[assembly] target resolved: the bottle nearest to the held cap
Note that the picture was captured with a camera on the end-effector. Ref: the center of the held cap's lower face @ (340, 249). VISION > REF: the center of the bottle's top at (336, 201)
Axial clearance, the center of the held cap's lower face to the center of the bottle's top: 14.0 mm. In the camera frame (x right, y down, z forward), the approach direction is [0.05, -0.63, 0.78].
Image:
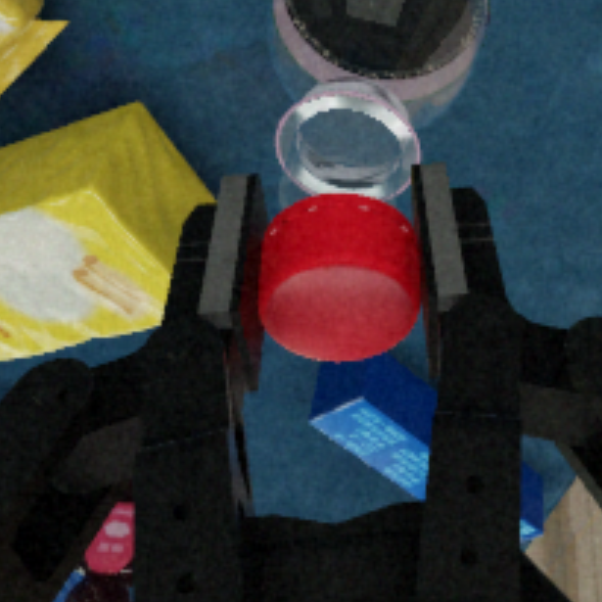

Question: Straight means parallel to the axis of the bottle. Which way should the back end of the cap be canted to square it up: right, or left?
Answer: It should be canted left.

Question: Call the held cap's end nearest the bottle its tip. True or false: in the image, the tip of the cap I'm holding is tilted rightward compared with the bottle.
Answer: False

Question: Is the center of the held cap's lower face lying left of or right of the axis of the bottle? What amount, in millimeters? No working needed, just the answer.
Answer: right, 3 mm

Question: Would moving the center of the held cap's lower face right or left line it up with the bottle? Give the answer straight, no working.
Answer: left

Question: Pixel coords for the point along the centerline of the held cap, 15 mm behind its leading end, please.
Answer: (340, 307)

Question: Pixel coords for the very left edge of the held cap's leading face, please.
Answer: (262, 241)

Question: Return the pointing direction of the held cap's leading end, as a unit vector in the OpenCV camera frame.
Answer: [-0.08, -0.63, 0.77]

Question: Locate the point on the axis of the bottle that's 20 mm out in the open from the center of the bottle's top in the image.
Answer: (321, 270)

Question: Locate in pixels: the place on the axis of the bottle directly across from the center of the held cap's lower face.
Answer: (326, 248)

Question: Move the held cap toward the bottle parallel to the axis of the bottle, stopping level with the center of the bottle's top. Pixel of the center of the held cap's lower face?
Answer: (350, 202)

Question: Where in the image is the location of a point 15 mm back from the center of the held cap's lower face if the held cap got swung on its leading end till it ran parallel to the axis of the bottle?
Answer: (329, 307)
